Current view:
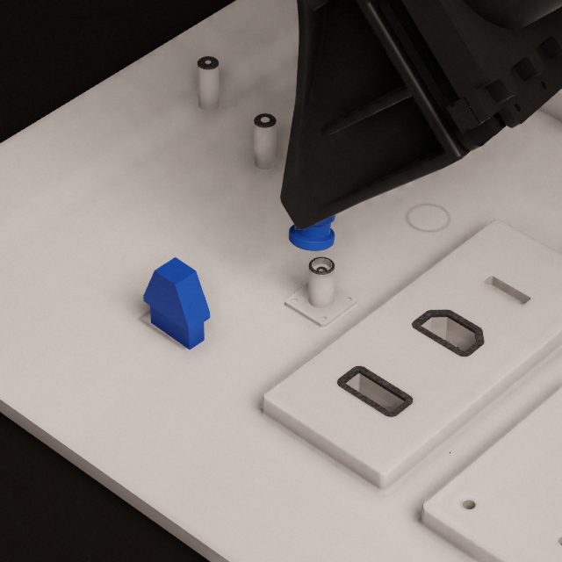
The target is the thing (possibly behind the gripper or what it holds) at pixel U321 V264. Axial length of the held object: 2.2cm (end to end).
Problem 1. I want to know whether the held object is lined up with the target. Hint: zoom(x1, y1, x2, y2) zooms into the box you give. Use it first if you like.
zoom(260, 200, 370, 310)
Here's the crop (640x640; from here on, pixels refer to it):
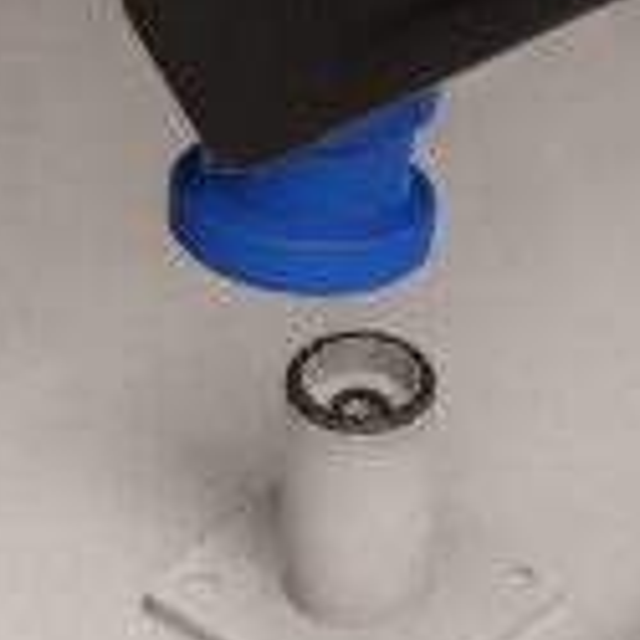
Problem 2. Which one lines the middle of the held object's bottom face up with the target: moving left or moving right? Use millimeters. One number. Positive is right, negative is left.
3.5
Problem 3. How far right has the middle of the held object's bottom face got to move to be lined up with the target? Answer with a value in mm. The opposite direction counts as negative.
3.5
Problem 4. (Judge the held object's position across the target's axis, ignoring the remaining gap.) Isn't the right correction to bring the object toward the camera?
No
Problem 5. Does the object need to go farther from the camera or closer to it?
Farther from the camera, by 4.0 mm.
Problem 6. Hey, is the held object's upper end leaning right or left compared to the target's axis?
right
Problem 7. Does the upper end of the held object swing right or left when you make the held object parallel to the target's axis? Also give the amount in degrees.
5 deg left
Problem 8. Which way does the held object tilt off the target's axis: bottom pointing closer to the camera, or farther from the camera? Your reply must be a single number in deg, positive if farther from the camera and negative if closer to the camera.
-13
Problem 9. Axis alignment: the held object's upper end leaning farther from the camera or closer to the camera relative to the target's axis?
farther
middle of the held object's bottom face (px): (298, 236)
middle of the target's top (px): (361, 376)
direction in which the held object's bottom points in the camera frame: [-0.10, 0.87, 0.48]
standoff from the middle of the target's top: 13.5 mm
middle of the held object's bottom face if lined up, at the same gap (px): (364, 189)
